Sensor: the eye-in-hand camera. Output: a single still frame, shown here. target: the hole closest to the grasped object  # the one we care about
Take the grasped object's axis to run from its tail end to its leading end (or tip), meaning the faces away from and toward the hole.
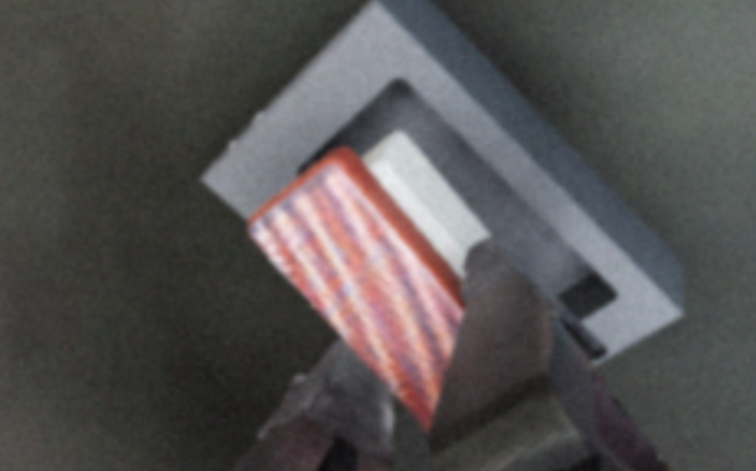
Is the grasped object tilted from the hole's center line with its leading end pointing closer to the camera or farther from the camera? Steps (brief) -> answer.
If it were straight, the grasped object would be seen about 38° from end-on
It's seen about 29° from end-on
Its tail end leans 38 - 29 = 9° closer to the camera, so its leading end points farther from the camera
Answer: Farther
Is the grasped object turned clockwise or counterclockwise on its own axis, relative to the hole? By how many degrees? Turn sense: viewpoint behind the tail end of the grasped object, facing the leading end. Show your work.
Across its leading end, its midline runs from (344, 170) to (536, 390)
Matched to the hole, that would run from (336, 176) to (544, 385)
So it's rolled about 4° clockwise
Answer: Clockwise, 4°
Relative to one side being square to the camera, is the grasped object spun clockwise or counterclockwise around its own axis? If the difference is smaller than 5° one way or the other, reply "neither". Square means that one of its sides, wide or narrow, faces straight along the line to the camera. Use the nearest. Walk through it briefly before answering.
Across its leading end, its midline runs from (344, 170) to (536, 390)
Square to the camera, that would run from (301, 236) to (588, 332)
So it's rolled about 34° clockwise
Answer: Clockwise
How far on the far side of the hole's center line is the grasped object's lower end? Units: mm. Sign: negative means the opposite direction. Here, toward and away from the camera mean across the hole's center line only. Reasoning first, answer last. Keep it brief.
Leading end at (444, 284), hole at (457, 234)
Gap along the axis ≈ 9.0 mm
Pushed straight in, it lands at (451, 262)
Its miss has a component of 28.3 px farther from the camera
Scale that way ≈ 3.48 px/mm
Offset = 28.3 / 3.48 = 8.1 mm
Answer: 8.1
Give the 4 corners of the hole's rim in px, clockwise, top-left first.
(293, 172), (399, 74), (621, 296), (505, 367)
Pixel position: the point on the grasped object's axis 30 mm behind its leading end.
(420, 354)
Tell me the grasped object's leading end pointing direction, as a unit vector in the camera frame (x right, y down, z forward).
[0.17, -0.42, 0.89]
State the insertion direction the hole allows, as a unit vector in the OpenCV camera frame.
[0.20, -0.54, 0.82]
